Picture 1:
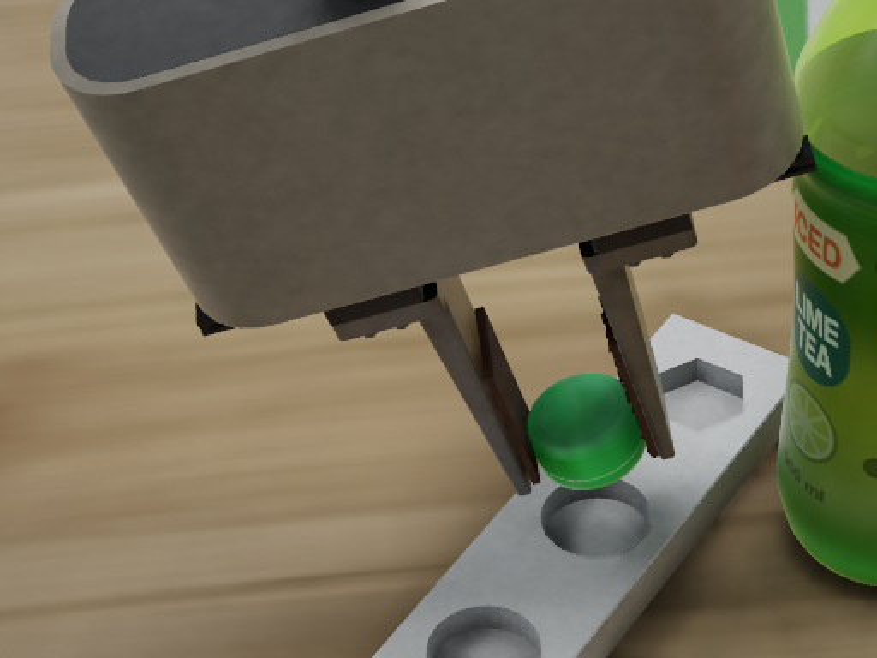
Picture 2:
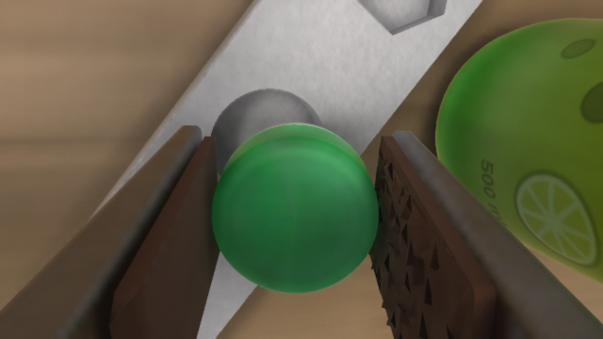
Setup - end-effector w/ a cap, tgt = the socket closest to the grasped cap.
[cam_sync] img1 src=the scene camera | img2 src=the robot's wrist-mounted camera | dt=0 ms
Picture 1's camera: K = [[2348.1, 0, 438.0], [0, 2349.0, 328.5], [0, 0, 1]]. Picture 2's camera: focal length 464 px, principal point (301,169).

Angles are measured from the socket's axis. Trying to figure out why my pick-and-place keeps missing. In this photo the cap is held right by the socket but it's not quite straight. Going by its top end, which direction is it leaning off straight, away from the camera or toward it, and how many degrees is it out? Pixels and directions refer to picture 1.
Toward the camera, 1.8°
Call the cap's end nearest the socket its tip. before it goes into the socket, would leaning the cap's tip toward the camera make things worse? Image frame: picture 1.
no
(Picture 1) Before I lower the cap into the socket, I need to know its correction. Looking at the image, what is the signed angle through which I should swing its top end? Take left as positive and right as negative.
-13.5°
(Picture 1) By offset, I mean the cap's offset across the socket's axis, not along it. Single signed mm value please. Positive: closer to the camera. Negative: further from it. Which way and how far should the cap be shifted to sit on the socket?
-2.6
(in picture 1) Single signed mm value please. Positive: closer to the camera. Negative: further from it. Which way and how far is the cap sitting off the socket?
2.6
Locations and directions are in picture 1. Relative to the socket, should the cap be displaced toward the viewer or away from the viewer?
Away from the viewer
